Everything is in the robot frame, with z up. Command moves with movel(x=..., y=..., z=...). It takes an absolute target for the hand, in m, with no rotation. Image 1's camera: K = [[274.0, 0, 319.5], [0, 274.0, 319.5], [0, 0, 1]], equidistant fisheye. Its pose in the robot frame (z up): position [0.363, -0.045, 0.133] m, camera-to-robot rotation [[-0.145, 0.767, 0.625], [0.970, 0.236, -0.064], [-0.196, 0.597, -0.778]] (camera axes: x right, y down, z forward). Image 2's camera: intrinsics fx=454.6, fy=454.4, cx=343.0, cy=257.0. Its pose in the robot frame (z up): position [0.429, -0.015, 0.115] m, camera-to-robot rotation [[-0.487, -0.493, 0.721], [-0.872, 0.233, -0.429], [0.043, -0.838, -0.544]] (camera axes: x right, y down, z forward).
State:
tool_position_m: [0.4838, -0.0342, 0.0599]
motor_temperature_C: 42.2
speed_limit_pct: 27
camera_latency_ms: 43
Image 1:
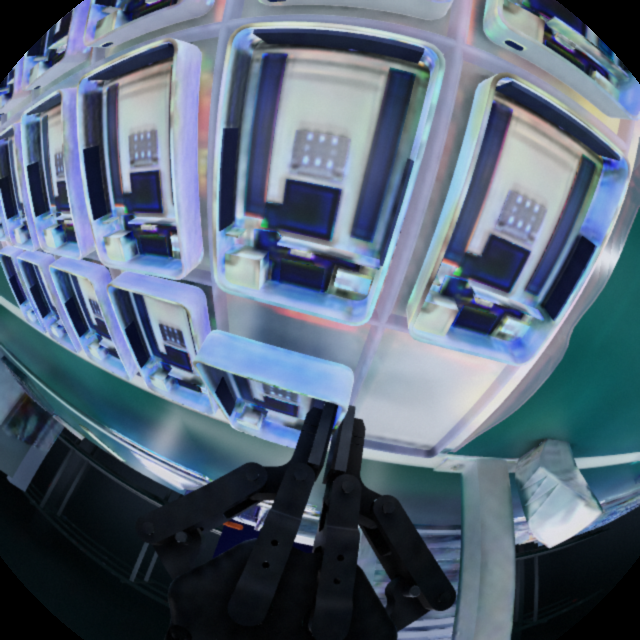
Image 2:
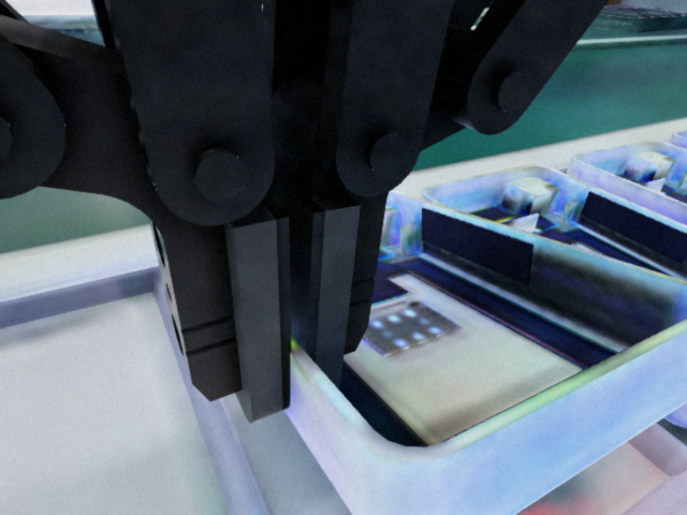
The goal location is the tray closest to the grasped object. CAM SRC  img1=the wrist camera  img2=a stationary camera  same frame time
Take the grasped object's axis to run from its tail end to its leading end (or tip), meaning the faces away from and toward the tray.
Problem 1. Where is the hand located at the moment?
[0.4838, -0.0342, 0.0599]
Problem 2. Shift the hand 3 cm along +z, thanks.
movel(x=0.4838, y=-0.0342, z=0.0899)
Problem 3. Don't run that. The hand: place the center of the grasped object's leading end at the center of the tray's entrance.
movel(x=0.4875, y=-0.0348, z=0.0484)
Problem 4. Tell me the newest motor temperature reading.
42.2 C
